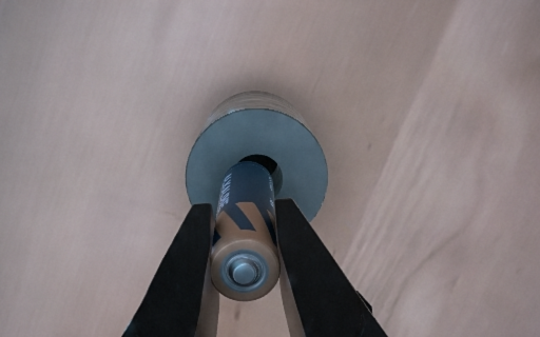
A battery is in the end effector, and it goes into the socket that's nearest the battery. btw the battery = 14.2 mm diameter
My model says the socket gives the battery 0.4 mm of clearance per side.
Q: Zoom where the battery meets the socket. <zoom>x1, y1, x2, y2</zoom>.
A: <zoom>140, 100, 320, 280</zoom>
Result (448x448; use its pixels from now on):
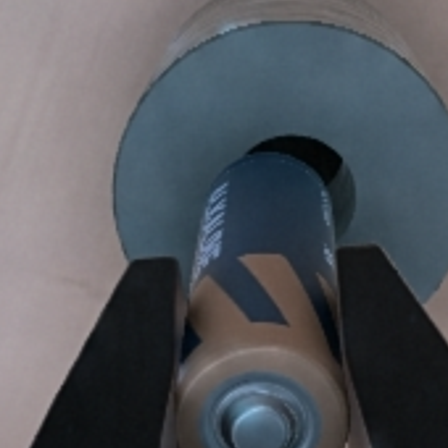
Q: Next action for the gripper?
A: Tilt the battery's back end 5.3 deg up in the image, pivoting on its leading end. Move the battery 2.7 mm right. Then slide it straight in.
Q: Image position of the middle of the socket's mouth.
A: (291, 197)
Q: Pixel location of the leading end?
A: (267, 210)
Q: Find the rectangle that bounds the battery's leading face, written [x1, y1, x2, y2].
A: [204, 150, 331, 269]
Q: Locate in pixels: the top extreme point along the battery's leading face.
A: (267, 150)
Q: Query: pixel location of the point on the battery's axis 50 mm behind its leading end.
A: (259, 432)
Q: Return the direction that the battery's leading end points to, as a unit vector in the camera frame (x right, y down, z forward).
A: [-0.03, -0.32, 0.95]
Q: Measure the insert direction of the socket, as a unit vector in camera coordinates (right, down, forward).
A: [-0.03, -0.23, 0.97]
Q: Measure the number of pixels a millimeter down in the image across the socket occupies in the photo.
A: 8.3
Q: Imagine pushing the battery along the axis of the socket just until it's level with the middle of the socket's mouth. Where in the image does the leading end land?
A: (268, 197)
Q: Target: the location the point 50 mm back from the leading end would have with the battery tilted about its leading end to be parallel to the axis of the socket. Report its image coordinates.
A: (264, 378)
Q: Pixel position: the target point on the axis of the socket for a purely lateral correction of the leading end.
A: (292, 211)
